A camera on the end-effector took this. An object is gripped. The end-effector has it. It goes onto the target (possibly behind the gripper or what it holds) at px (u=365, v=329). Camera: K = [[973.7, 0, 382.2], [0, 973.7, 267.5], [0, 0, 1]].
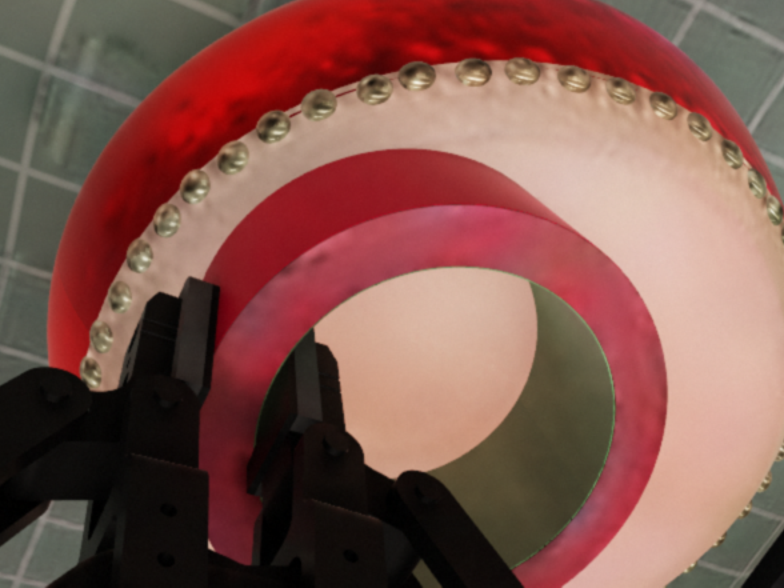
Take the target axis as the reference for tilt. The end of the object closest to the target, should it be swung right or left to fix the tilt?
It should be swung right.
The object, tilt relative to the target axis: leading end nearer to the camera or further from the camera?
further
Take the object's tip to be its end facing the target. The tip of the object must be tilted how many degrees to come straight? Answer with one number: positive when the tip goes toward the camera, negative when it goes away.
+6°
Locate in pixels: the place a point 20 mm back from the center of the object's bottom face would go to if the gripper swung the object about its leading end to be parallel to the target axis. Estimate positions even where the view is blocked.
(406, 393)
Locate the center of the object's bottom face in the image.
(395, 348)
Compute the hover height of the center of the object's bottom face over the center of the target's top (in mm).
9.9
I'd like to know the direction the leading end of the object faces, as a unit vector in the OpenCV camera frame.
[-0.19, -0.35, 0.92]
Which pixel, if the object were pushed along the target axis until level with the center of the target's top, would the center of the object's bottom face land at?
(390, 327)
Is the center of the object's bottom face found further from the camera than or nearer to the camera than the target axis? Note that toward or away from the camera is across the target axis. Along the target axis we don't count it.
further
